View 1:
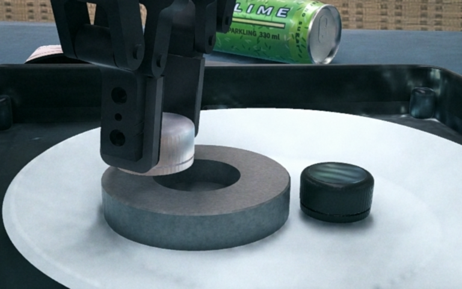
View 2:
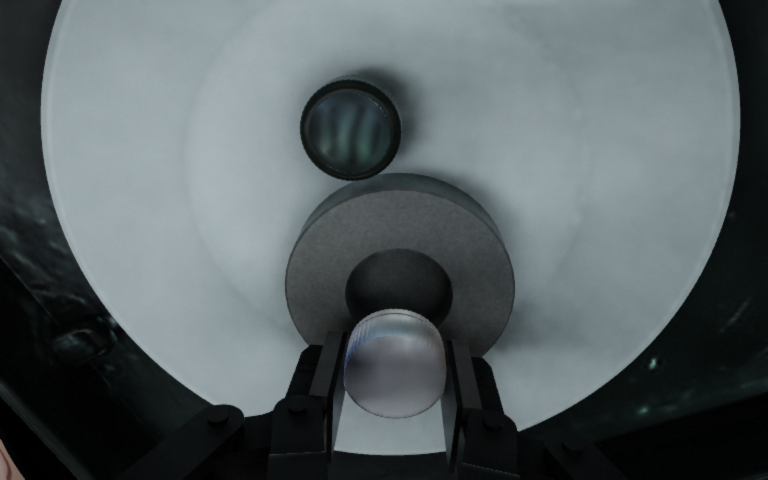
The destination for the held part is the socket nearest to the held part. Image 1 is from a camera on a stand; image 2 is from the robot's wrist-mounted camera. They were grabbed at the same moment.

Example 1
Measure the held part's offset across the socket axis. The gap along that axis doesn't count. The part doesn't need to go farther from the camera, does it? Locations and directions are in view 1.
No, it doesn't.

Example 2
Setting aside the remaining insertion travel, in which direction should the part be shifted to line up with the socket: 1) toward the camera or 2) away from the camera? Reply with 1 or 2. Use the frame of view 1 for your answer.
1

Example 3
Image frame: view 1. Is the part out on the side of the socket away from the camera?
Yes

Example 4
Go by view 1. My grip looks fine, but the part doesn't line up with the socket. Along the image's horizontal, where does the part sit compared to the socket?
To the left of it.
